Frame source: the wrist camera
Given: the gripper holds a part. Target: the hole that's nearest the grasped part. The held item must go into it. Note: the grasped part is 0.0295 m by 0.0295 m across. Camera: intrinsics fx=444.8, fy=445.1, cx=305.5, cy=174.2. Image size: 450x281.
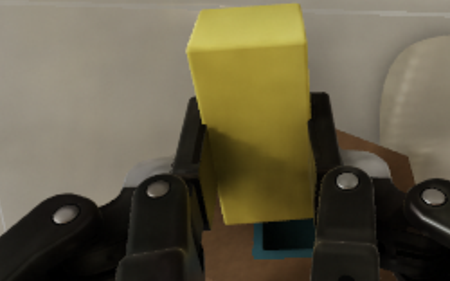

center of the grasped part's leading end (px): (270, 193)
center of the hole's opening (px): (310, 206)
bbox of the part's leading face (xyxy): [224, 164, 315, 226]
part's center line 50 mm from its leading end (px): (253, 58)
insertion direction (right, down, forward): [-0.04, 0.63, 0.78]
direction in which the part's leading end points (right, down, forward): [0.05, 0.78, 0.62]
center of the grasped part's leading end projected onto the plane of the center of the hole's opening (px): (270, 206)
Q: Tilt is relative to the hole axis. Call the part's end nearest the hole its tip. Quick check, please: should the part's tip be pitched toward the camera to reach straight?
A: No
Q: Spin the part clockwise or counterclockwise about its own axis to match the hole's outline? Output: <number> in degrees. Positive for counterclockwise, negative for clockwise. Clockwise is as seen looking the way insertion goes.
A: 0
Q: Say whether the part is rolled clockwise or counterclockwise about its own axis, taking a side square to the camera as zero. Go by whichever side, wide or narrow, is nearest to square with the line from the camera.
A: clockwise
